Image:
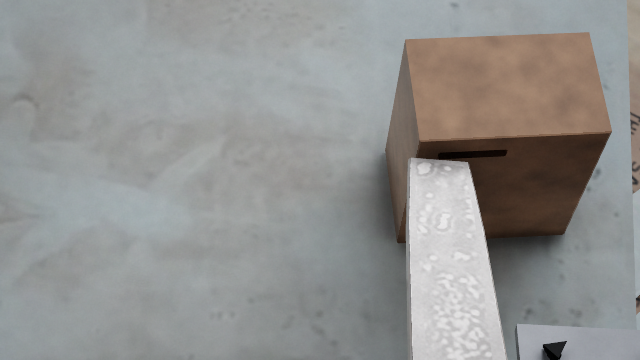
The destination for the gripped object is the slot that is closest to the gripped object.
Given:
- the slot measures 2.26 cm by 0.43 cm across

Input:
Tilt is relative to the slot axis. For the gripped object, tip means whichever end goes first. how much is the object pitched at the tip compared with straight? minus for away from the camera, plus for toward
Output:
-18.0°
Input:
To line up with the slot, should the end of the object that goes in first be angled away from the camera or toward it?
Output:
toward
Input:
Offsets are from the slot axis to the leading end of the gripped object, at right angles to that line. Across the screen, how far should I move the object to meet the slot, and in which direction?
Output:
11 mm to the right
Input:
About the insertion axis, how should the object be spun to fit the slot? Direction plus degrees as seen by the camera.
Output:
CCW 3.6°
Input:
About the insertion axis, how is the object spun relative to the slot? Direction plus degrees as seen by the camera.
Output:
CW 3.6°
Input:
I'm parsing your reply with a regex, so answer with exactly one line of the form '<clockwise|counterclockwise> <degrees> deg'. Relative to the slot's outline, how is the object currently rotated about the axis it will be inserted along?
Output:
clockwise 3.6 deg
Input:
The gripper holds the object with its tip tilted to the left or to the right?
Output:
The tip is tilted to the right.
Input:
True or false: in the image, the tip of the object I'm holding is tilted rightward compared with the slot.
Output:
True
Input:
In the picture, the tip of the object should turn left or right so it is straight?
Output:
left
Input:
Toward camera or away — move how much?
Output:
4 mm away from the camera.
